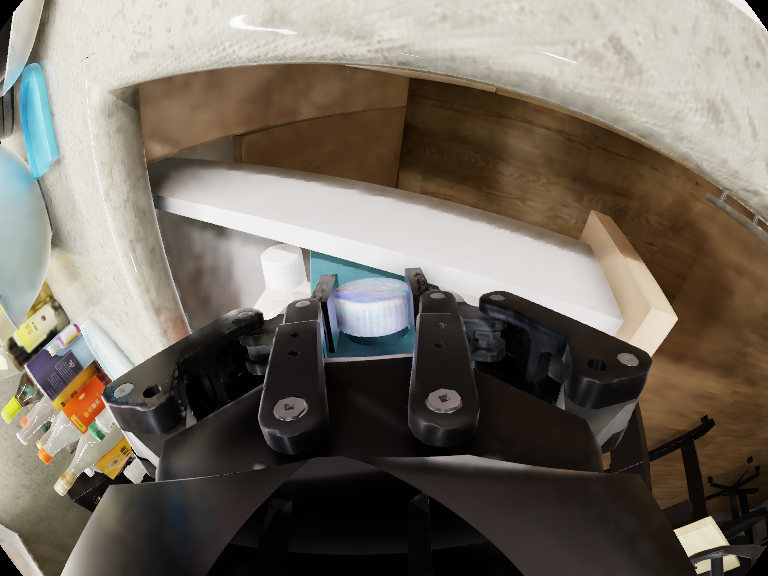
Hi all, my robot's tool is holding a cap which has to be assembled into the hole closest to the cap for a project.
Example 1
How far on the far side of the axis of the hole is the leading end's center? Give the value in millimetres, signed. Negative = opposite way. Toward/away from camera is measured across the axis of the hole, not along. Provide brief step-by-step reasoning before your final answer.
Leading end at (374,319), hole at (374,320)
Gap along the axis ≈ 9.4 mm
Pushed straight in, it lands at (374,335)
Its miss has a component of 14.7 px toward the camera
Scale that way ≈ 1.44 px/mm
Offset = 14.7 / 1.44 = 10.2 mm
Answer: -10.2
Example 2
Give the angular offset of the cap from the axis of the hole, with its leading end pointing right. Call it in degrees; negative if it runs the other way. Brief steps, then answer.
Leading end at (374,319)
10 mm back along its center line: (372,297)
If it were straight, that would be at (373,300)
The difference has a component of 1.4 px left
At about 2.41 px/mm, that's 1.4 / 2.41 = 0.6 mm
Its rear end leans asin(0.6 / 10) = 3° that way, so its leading end points right
Answer: 3
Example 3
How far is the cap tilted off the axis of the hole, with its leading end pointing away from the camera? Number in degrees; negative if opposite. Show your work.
Leading end at (374,319)
10 mm back along its center line: (372,297)
If it were straight, that would be at (373,300)
The difference has a component of 3.8 px away from the camera
At about 1.43 px/mm, that's 3.8 / 1.43 = 2.7 mm
Its rear end leans asin(2.7 / 10) = 16° that way, so its leading end points toward the camera
Answer: -16
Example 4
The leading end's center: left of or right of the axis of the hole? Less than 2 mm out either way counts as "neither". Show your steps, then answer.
Leading end at (374,319), hole at (374,320)
Gap along the axis ≈ 9.4 mm
Pushed straight in, it lands at (374,335)
Its miss has a component of 0.7 px left
Scale that way ≈ 2.17 px/mm
Offset = 0.7 / 2.17 = 0.3 mm
Answer: neither
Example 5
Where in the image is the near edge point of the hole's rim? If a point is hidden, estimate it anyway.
(375,346)
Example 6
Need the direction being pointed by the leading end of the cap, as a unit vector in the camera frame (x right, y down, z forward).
[0.06, 0.94, 0.33]
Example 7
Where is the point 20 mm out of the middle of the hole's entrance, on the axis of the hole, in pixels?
(374,285)
